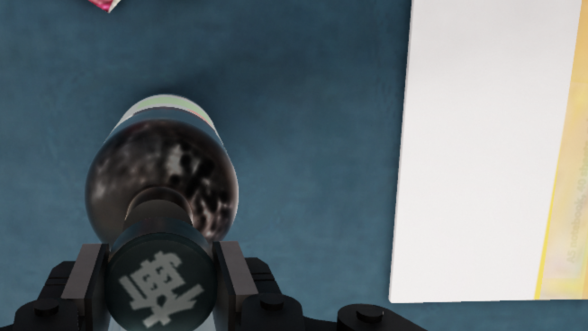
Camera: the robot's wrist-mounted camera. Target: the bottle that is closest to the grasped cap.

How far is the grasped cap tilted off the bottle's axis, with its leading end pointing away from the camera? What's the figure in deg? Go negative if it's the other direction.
0
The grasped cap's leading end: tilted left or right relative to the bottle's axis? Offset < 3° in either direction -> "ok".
ok
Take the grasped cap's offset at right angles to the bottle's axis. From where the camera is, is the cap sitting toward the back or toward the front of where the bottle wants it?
front
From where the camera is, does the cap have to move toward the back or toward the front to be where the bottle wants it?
back
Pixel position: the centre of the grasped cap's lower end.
(161, 267)
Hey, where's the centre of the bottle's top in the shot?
(158, 233)
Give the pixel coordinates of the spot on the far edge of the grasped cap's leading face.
(157, 316)
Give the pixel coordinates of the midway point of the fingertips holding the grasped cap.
(161, 284)
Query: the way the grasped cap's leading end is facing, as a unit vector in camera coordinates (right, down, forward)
[-0.05, -0.23, 0.97]
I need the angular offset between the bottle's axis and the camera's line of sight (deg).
19°
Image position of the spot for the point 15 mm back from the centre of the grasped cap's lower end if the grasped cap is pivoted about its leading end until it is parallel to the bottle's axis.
(159, 289)
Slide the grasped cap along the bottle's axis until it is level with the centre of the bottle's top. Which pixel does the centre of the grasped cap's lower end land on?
(163, 229)
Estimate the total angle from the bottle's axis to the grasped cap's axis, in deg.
1°
